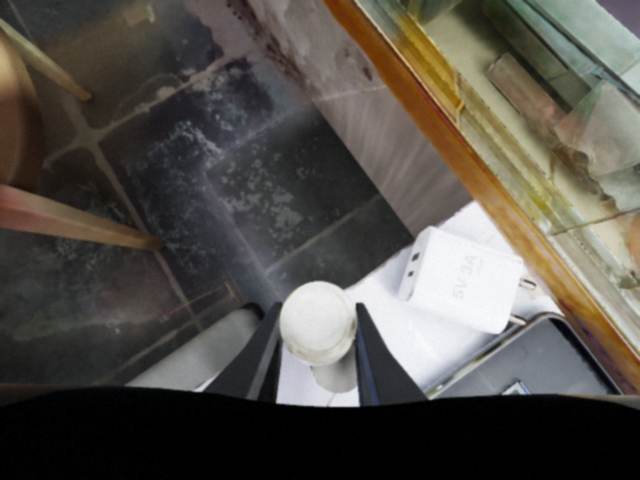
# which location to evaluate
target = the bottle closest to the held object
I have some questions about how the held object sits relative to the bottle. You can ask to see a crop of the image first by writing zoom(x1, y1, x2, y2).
zoom(210, 200, 460, 450)
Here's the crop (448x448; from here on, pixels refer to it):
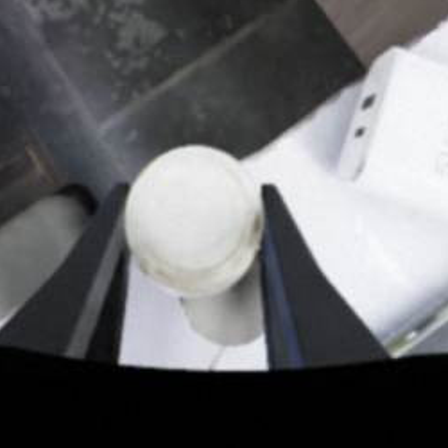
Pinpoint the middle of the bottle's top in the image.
(231, 292)
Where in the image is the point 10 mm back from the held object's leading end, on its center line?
(193, 217)
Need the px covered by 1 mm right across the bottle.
4.1
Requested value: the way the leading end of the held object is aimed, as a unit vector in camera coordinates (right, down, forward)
[0.03, 0.43, 0.90]
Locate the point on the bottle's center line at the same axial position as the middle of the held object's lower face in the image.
(232, 296)
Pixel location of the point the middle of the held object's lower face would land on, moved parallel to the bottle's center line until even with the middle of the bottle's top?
(195, 224)
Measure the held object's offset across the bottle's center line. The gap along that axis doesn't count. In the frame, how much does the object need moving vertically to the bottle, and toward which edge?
16.0 mm, toward the bottom edge
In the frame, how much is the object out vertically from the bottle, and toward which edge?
16.0 mm, toward the top edge
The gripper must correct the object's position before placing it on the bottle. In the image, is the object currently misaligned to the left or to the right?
To the left
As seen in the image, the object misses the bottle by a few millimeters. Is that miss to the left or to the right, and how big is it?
To the left, 8.8 mm
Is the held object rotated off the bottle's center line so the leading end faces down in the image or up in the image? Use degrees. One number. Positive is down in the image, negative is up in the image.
+15
